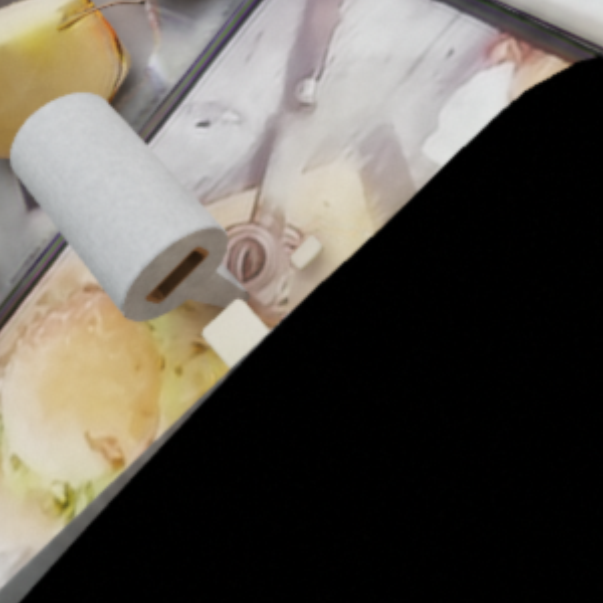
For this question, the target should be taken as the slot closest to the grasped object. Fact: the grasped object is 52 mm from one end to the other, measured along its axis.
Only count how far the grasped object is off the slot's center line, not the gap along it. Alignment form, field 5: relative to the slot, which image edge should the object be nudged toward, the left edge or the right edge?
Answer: Left edge
